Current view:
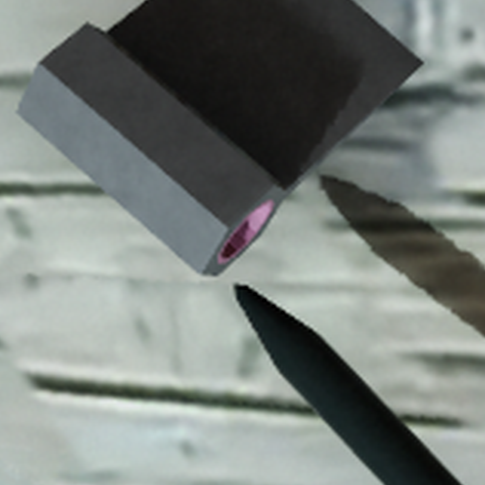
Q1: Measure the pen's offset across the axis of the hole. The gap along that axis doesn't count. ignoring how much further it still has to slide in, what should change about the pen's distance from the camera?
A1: make it closer
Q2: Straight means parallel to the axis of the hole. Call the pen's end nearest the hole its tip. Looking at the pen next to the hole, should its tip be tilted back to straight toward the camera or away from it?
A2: Its tip should be tilted back toward the camera.
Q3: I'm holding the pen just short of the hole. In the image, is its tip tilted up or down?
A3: Up
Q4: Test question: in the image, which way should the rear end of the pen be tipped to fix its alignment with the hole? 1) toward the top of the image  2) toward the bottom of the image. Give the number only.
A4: 1
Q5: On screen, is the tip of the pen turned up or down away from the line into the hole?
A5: up
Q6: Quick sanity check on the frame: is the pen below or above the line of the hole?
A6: Below
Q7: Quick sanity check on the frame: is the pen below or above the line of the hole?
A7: Below
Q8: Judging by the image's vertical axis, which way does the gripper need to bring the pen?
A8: Up
